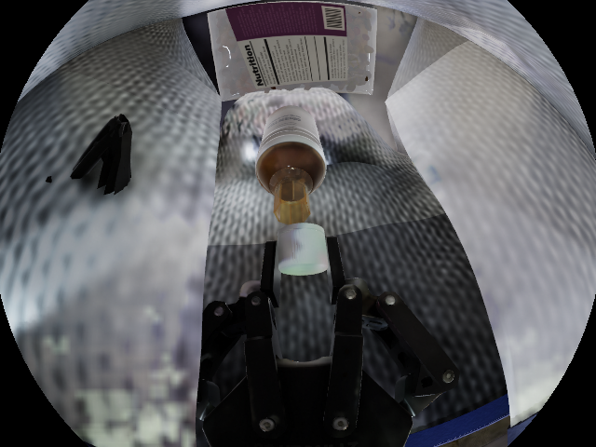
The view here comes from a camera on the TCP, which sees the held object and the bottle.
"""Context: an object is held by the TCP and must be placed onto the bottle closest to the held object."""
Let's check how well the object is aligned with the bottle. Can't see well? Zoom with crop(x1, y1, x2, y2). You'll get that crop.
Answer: crop(230, 190, 340, 300)
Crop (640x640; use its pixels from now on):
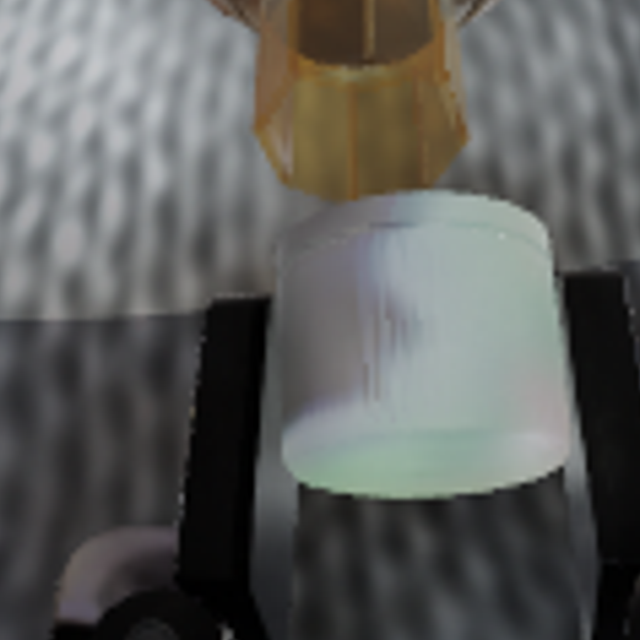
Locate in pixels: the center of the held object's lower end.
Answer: (412, 250)
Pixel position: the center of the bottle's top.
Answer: (360, 134)
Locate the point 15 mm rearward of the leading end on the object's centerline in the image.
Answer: (417, 381)
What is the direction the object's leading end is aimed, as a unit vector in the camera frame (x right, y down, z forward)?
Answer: [-0.03, -0.90, 0.43]
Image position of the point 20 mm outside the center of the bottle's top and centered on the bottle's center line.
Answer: (362, 264)
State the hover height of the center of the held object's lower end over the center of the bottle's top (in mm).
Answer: 17
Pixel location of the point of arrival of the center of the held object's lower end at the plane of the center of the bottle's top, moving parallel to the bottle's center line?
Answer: (406, 143)
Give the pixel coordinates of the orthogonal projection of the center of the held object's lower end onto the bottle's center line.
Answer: (362, 242)
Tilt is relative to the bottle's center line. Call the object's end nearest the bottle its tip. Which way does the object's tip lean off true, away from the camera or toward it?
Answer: Toward
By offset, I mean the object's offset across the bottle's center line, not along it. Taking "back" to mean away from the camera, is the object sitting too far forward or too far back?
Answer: too far back
